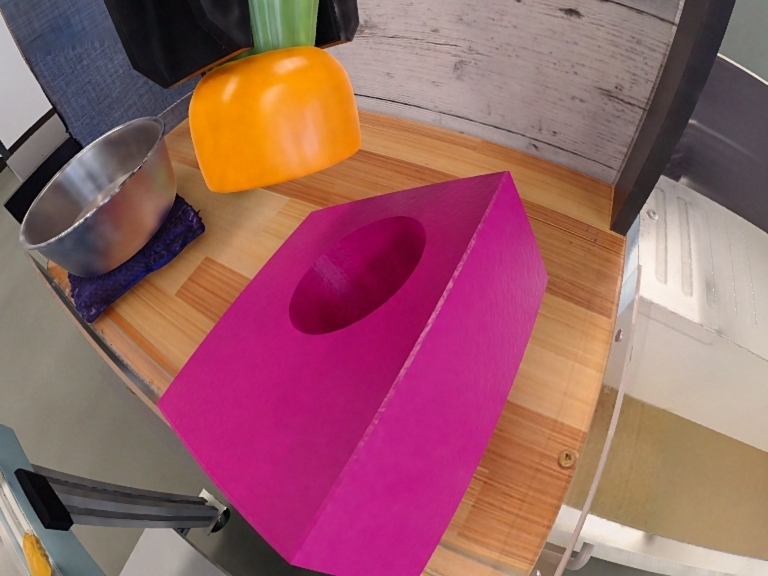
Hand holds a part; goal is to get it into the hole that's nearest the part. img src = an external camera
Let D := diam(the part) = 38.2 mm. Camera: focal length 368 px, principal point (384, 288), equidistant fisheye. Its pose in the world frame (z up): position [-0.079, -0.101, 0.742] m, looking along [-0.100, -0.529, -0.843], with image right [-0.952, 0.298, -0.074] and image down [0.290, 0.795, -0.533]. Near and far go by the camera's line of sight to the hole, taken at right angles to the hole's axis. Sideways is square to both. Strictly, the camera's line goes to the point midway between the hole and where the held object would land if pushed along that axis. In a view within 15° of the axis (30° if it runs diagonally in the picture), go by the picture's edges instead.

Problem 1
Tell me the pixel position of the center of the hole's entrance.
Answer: (353, 269)
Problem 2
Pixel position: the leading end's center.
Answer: (284, 164)
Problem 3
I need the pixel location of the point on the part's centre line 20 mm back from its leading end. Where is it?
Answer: (265, 82)
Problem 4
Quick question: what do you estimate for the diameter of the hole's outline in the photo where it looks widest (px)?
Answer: 164
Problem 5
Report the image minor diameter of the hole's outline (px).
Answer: 77
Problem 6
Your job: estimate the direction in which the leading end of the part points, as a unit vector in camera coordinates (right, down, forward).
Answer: [0.15, 0.83, 0.54]
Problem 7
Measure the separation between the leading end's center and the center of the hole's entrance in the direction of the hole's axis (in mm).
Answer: 28.4
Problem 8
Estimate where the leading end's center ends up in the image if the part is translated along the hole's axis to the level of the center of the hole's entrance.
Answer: (350, 251)
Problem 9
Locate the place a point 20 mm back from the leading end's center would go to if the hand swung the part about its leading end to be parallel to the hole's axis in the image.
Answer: (234, 97)
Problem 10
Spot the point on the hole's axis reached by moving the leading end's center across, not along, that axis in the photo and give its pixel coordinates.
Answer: (280, 174)
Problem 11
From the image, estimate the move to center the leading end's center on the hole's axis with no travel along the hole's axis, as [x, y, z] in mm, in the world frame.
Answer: [0.8, 8.5, 3.8]
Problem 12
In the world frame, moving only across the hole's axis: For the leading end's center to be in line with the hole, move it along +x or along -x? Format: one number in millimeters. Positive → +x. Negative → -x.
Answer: +0.8
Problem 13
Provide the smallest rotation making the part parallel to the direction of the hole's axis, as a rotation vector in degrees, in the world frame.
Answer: [1, 20, 9]
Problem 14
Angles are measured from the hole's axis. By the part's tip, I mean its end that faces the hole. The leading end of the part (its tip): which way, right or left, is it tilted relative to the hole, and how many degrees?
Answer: Left, 22°
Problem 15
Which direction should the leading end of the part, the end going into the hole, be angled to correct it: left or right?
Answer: right
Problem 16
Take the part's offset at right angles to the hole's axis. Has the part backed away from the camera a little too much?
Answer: Yes
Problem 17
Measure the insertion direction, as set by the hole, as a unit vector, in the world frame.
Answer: [-0.34, 0.41, -0.85]
